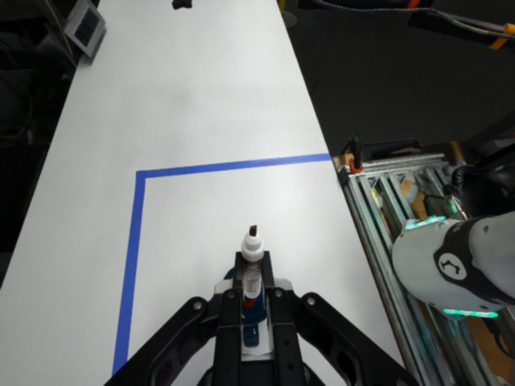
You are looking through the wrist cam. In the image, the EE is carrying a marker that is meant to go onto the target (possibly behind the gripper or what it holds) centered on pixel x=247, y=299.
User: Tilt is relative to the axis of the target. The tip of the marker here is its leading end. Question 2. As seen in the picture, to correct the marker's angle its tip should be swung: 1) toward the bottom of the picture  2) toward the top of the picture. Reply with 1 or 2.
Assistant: 2
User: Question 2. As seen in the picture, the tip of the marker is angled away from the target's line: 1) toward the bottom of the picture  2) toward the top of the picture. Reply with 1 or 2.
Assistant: 1
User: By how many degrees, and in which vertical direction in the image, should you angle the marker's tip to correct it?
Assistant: 21° up
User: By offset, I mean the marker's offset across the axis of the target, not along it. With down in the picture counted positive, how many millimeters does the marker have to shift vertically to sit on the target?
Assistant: 9.3 mm
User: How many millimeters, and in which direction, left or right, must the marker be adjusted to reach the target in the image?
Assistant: 4.9 mm, left
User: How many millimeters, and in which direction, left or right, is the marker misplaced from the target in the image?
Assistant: 4.9 mm, right
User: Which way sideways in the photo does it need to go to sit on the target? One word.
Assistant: left
